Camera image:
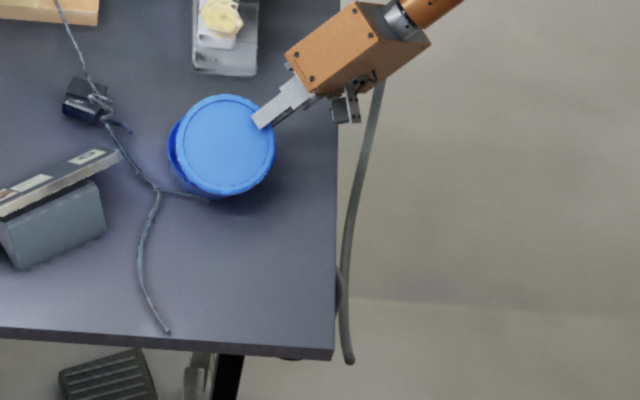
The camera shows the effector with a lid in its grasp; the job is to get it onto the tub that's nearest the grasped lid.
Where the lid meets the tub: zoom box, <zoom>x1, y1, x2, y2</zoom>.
<zoom>110, 40, 310, 240</zoom>
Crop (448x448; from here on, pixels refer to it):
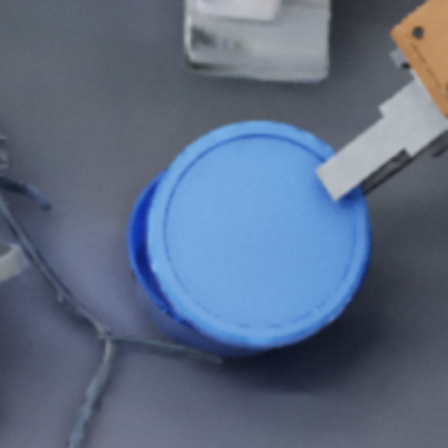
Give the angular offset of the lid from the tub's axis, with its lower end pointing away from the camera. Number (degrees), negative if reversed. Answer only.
+11
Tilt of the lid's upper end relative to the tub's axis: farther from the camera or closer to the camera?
closer
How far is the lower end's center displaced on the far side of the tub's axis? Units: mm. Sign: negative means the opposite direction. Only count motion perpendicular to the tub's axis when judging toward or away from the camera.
-7
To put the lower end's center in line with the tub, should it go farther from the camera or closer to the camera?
farther
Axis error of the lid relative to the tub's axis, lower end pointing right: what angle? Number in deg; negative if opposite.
-2
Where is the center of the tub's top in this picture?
(231, 240)
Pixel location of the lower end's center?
(258, 237)
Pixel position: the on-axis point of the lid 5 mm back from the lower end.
(259, 233)
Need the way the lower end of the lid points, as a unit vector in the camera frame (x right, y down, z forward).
[-0.12, 0.32, 0.94]
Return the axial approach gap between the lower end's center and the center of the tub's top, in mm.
17
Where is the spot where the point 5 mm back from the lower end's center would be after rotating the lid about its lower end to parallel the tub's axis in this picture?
(259, 231)
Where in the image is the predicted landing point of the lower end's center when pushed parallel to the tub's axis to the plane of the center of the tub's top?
(255, 257)
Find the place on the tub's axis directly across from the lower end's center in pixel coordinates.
(234, 219)
